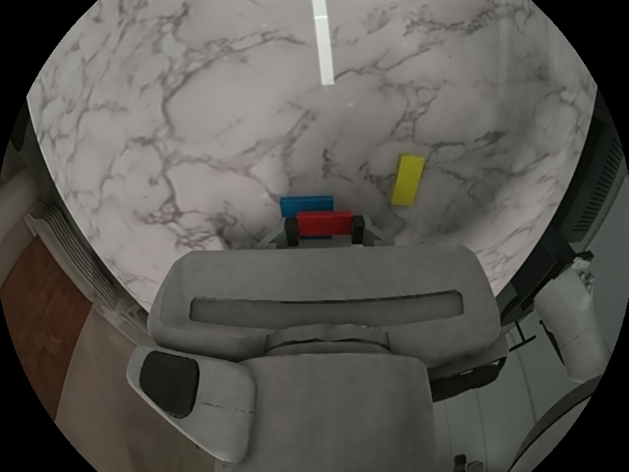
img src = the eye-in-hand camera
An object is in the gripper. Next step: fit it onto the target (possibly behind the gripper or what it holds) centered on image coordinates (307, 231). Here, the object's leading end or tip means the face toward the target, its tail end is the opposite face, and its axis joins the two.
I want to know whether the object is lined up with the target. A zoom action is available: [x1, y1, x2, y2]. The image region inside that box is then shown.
[240, 140, 390, 290]
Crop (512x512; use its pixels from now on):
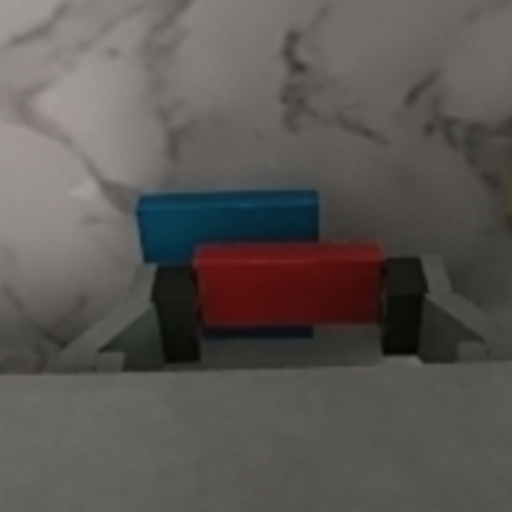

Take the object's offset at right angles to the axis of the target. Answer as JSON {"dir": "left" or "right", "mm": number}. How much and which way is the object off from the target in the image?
{"dir": "right", "mm": 14.5}

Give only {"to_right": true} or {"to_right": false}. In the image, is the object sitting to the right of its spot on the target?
{"to_right": true}

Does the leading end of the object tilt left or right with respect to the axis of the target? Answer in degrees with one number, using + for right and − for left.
0

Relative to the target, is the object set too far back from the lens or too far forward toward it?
Too far forward toward the lens, 15.8 mm.

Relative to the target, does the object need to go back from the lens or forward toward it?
Back from the lens, 15.8 mm.

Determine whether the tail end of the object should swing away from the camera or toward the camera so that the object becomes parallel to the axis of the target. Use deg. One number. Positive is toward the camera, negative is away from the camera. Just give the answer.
-1
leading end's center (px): (288, 275)
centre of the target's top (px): (229, 312)
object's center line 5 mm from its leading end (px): (289, 288)
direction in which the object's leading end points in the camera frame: [0.02, -0.66, 0.75]
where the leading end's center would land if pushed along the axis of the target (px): (288, 264)
